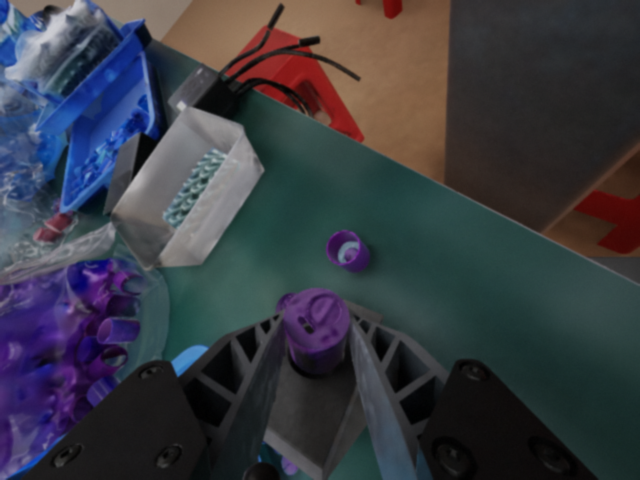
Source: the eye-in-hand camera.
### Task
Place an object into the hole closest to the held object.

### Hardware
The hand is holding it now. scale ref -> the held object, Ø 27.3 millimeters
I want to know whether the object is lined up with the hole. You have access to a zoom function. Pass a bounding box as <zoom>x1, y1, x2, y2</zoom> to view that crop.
<zoom>260, 280, 400, 420</zoom>
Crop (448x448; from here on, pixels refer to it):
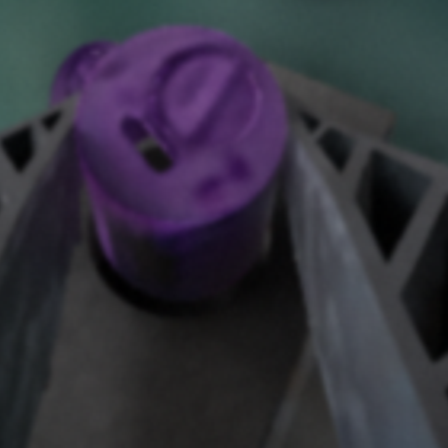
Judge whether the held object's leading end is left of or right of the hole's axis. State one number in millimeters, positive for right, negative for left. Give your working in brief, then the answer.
Leading end at (183, 205), hole at (178, 221)
Gap along the axis ≈ 4.0 mm
Pushed straight in, it lands at (183, 219)
Its miss has a component of 4.3 px right
Scale that way ≈ 6.26 px/mm
Offset = 4.3 / 6.26 = 0.7 mm
So: 0.7
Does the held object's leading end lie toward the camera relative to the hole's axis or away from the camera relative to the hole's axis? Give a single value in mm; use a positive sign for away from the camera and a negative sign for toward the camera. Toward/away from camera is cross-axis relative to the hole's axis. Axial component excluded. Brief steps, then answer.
Leading end at (183, 205), hole at (178, 221)
Gap along the axis ≈ 4.0 mm
Pushed straight in, it lands at (183, 219)
Its miss has a component of 2.0 px away from the camera
Scale that way ≈ 5.89 px/mm
Offset = 2.0 / 5.89 = 0.3 mm
So: 0.3
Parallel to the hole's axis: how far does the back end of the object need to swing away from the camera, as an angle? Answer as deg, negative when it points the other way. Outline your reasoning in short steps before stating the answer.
Leading end at (183, 205)
30 mm back along its center line: (180, 115)
If it were straight, that would be at (181, 77)
The difference has a component of 34.6 px toward the camera
At about 6.13 px/mm, that's 34.6 / 6.13 = 5.6 mm
Its back end leans asin(5.6 / 30) = 11° that way, so its leading end points away from the camera
So: 11
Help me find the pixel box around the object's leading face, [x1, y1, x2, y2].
[95, 123, 269, 301]
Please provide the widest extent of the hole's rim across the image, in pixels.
184 px
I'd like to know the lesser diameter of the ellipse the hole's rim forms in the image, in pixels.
173 px
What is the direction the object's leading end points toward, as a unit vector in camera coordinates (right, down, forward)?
[0.00, 0.70, 0.72]
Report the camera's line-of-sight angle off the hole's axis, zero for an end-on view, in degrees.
31°
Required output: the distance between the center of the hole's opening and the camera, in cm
13.5 cm
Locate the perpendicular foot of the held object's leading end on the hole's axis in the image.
(178, 207)
